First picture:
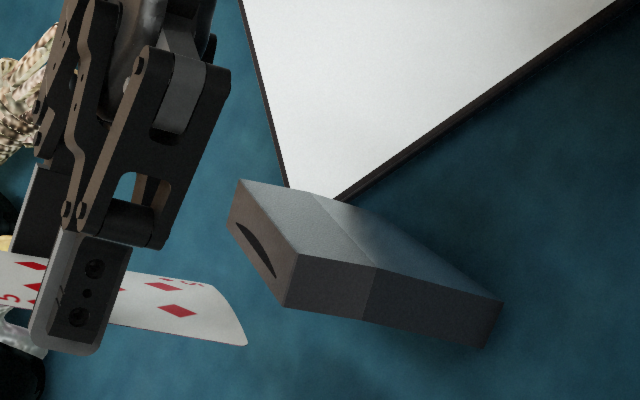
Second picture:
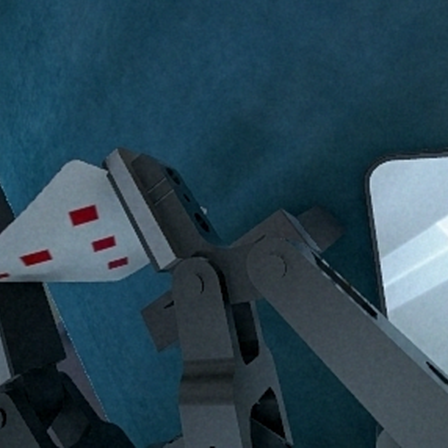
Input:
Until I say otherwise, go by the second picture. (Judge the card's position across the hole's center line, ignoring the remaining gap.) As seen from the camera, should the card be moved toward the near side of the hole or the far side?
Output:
near

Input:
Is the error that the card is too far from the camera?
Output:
Yes

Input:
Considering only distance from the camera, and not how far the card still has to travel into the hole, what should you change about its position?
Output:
Move it closer to the camera

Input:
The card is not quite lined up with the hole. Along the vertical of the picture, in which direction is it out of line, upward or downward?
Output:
Upward

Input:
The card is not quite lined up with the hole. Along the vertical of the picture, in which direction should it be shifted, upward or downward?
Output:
Downward
